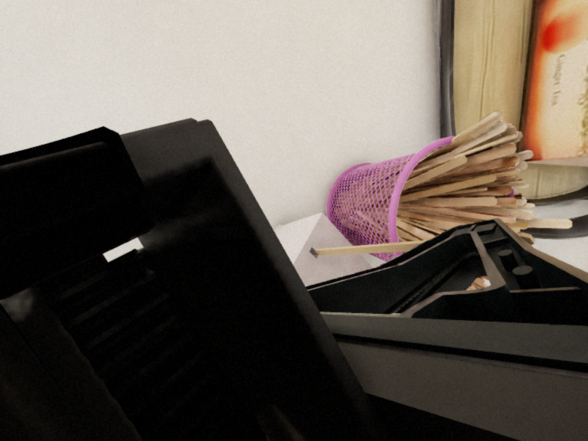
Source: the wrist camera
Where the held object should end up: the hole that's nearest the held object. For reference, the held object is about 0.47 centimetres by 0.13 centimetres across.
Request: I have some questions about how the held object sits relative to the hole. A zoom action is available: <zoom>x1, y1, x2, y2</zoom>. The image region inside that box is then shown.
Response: <zoom>280, 190, 380, 290</zoom>
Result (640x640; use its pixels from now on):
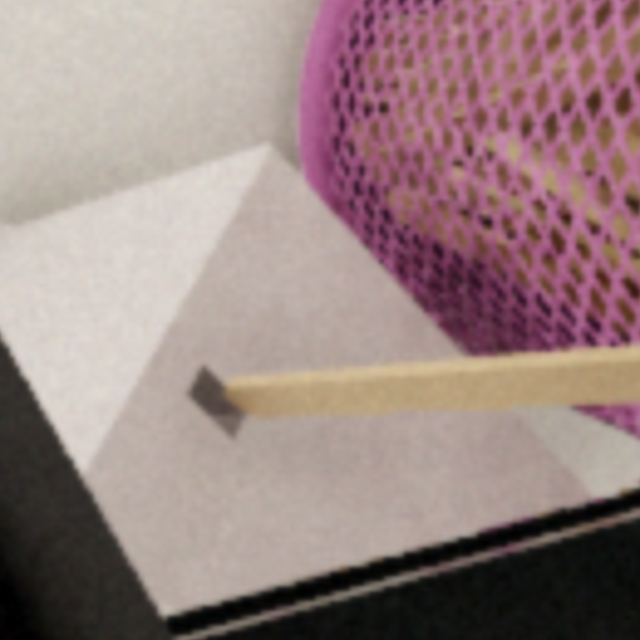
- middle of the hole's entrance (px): (218, 402)
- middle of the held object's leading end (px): (236, 398)
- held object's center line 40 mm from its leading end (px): (516, 381)
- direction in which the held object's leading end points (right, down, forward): [-0.46, 0.13, 0.88]
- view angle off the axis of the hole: 42°
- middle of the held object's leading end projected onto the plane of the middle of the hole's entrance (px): (198, 405)

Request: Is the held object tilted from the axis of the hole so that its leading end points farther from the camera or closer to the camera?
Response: farther

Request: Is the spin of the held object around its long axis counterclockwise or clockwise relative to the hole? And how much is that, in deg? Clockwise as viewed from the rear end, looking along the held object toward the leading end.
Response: Unclear from this view: somewhere between 8° clockwise and 24° counterclockwise. A closer look or another angle would help.

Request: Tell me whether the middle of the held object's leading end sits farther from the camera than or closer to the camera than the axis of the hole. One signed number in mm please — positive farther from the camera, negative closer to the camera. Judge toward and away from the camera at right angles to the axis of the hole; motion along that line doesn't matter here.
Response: -2.6

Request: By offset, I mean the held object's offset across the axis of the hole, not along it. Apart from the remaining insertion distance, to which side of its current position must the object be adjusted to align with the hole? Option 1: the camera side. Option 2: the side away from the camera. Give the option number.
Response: 2

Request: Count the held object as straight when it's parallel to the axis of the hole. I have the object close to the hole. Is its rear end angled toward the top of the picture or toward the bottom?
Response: Bottom

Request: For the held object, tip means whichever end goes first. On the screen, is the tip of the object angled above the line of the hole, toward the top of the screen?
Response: Yes
